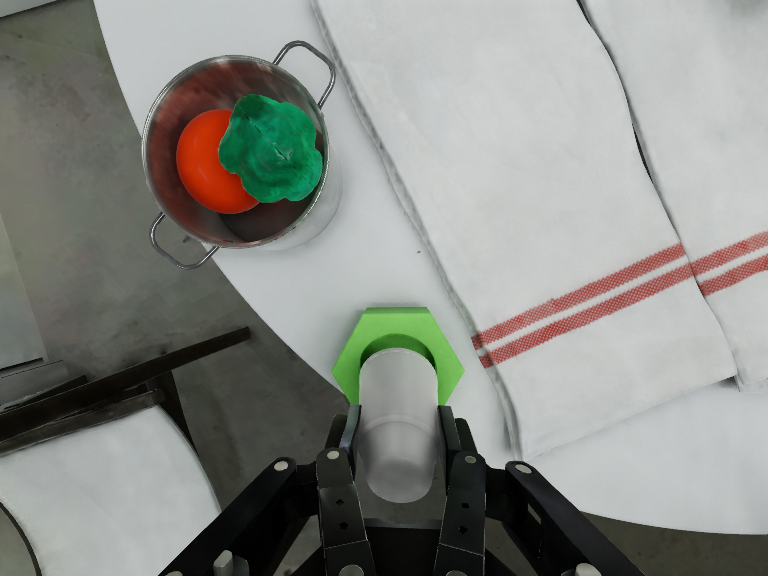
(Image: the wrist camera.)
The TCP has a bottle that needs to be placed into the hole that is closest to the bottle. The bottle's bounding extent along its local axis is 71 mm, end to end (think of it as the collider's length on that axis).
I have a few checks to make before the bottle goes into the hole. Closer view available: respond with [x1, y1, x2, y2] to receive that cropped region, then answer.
[260, 260, 500, 500]
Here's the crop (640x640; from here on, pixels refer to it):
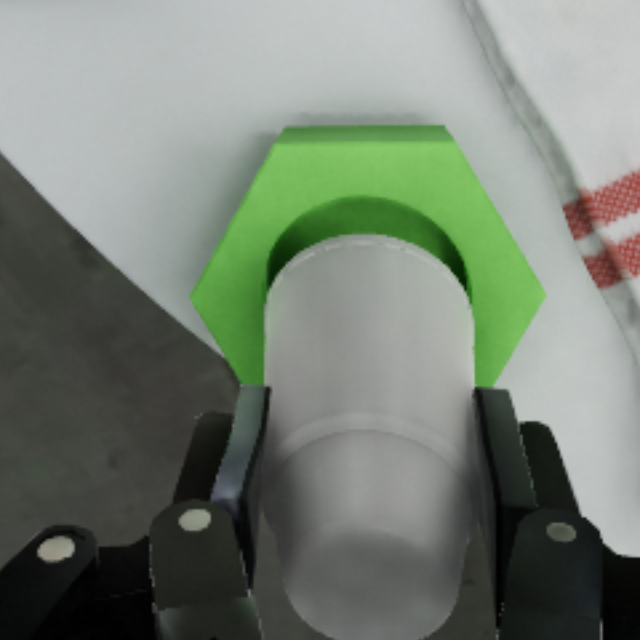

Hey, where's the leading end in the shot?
(368, 323)

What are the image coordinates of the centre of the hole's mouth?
(367, 296)

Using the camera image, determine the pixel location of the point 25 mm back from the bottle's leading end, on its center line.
(369, 394)

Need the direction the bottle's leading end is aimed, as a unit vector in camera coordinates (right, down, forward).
[0.03, -0.32, 0.95]

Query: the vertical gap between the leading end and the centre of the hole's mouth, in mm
7.4

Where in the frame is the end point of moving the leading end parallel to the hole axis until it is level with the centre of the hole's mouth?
(368, 313)

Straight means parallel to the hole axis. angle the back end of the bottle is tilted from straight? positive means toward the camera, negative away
-15°

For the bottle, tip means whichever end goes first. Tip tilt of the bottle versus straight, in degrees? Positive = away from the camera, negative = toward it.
-15°

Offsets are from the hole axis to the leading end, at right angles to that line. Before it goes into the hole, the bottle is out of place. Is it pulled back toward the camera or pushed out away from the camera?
Pushed out

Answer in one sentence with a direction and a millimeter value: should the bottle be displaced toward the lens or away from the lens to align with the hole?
It should be displaced 3.7 mm toward the lens.
